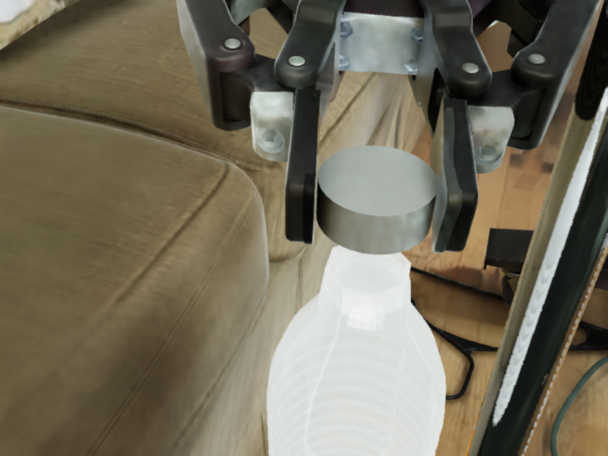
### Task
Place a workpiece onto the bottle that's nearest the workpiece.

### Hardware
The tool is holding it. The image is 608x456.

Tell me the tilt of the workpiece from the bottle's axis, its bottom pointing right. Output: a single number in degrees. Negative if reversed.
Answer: -0.5
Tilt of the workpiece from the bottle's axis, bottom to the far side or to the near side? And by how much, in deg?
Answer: Near side, 1.0°
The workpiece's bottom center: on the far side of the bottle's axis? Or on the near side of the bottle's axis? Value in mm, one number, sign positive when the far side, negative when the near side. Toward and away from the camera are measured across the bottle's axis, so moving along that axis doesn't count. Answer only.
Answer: -3.0
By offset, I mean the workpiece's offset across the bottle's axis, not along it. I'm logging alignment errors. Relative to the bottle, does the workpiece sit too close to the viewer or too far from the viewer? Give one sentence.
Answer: It sits too close to the viewer.
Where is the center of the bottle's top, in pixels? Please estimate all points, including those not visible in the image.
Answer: (368, 266)
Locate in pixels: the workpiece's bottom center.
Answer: (373, 216)
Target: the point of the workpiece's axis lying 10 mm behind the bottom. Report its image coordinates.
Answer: (376, 184)
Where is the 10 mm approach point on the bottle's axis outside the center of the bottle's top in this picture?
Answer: (370, 240)
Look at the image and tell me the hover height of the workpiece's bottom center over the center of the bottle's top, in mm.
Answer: 21.0 mm
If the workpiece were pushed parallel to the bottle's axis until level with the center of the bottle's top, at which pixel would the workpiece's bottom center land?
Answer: (367, 273)
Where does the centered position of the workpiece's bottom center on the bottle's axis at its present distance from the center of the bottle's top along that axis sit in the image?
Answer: (373, 208)
